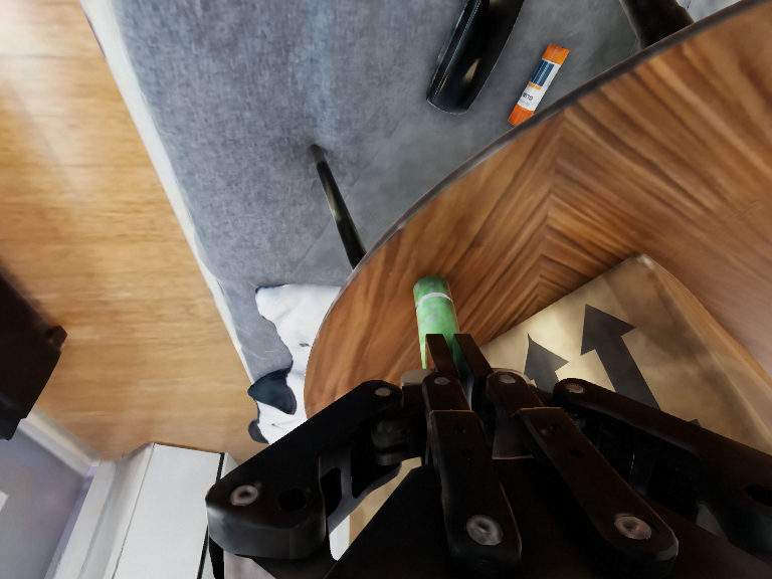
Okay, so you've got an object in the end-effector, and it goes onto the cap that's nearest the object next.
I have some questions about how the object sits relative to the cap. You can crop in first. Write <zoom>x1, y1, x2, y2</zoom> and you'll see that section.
<zoom>380, 250, 490, 360</zoom>
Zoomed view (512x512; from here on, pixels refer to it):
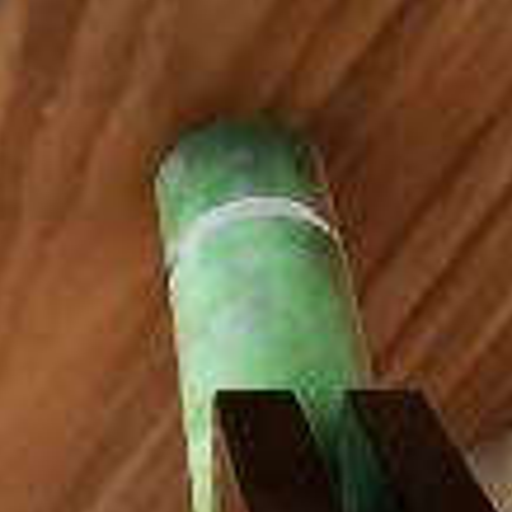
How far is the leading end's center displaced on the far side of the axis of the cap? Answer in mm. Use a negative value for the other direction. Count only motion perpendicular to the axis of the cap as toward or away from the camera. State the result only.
-1.5
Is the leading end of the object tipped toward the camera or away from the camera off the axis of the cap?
away
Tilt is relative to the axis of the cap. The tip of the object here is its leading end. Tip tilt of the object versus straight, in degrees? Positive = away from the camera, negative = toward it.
+4.0°
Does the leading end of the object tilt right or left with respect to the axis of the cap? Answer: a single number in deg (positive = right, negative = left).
0.6
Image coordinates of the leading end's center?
(253, 247)
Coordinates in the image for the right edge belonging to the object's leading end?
(332, 233)
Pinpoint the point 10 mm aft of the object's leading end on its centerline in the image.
(266, 317)
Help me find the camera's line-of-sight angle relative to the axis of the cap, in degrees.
48.6
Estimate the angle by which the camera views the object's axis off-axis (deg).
44.9
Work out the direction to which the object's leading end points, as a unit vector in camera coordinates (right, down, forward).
[-0.04, -0.67, 0.74]
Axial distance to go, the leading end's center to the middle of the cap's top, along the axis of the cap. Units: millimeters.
3.3 mm
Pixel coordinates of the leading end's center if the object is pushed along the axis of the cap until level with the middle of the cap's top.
(249, 224)
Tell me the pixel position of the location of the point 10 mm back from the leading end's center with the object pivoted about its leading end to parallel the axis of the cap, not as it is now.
(268, 322)
